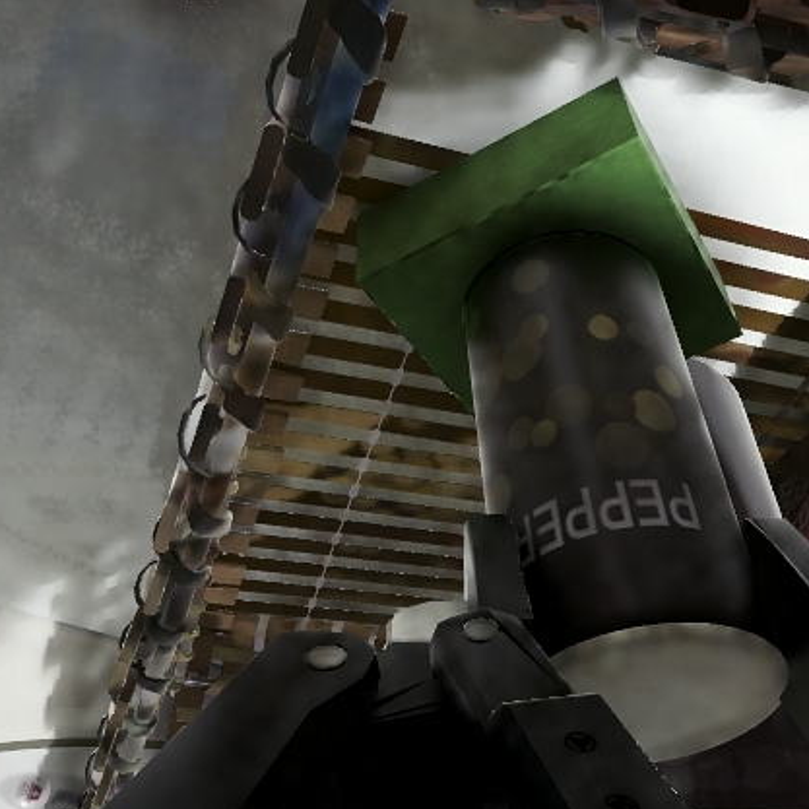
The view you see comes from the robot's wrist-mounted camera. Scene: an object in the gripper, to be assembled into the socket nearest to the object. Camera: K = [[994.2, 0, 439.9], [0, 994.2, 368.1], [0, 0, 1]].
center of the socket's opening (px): (561, 309)
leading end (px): (560, 305)
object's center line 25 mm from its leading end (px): (580, 390)
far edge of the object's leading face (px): (573, 369)
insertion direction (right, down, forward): [-0.05, -0.70, 0.72]
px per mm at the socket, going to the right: 4.7
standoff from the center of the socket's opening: 0.9 mm
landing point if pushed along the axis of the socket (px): (560, 302)
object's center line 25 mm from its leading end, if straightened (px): (578, 389)

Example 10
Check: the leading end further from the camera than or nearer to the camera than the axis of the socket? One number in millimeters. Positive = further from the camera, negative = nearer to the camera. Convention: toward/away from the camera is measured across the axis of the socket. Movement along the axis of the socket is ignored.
-2.0

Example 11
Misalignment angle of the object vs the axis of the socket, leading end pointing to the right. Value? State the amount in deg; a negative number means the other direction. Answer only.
-1

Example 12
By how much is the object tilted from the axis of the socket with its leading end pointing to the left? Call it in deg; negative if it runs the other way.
1

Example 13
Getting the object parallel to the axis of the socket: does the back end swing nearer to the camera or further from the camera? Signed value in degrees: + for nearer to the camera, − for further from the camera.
1

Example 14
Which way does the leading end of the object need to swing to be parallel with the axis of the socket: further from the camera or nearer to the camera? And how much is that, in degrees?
1° further
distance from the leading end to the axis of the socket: 2.0 mm
